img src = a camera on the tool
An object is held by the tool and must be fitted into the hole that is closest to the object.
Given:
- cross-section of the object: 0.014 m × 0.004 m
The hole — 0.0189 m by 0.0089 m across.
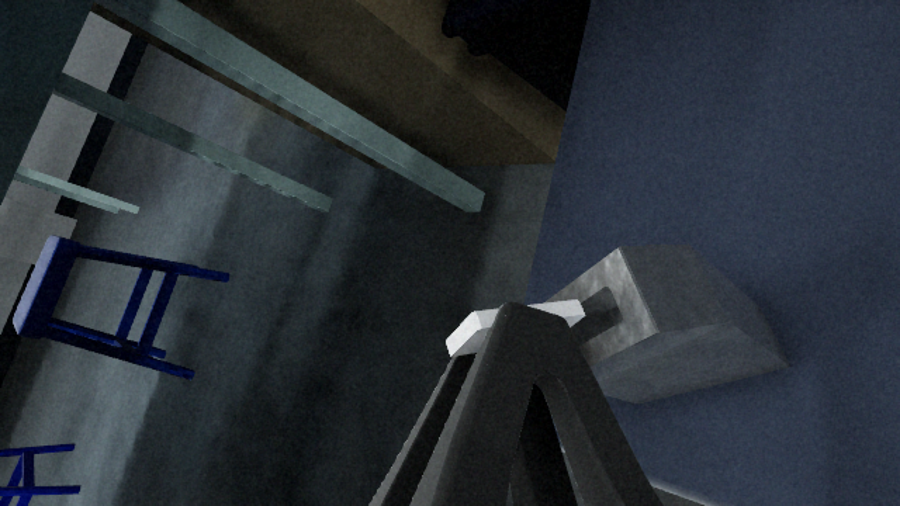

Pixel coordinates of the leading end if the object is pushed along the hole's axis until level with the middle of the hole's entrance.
(595, 316)
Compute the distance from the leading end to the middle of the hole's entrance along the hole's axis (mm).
9.1 mm
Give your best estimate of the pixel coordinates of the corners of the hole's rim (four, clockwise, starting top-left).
(560, 316), (608, 284), (624, 320), (573, 349)
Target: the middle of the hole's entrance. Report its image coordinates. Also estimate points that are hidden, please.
(590, 318)
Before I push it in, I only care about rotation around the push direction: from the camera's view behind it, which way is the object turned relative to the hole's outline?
Counterclockwise
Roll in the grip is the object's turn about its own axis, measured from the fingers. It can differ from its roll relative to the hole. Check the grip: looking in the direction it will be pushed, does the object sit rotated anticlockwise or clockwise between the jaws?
It sits rotated anticlockwise between the jaws.
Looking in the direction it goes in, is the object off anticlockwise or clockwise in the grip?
anticlockwise
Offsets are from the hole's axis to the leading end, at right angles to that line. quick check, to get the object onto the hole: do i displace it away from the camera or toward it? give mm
away from the camera, 1.8 mm
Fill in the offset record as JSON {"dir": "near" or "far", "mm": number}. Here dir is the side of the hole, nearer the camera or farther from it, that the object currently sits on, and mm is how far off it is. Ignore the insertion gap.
{"dir": "near", "mm": 1.8}
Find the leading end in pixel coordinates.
(565, 320)
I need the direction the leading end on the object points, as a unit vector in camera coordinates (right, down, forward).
[0.87, -0.04, 0.50]
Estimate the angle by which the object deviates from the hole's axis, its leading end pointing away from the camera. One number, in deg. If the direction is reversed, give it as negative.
1
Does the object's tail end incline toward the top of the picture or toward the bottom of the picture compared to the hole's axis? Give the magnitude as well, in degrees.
down, 1°
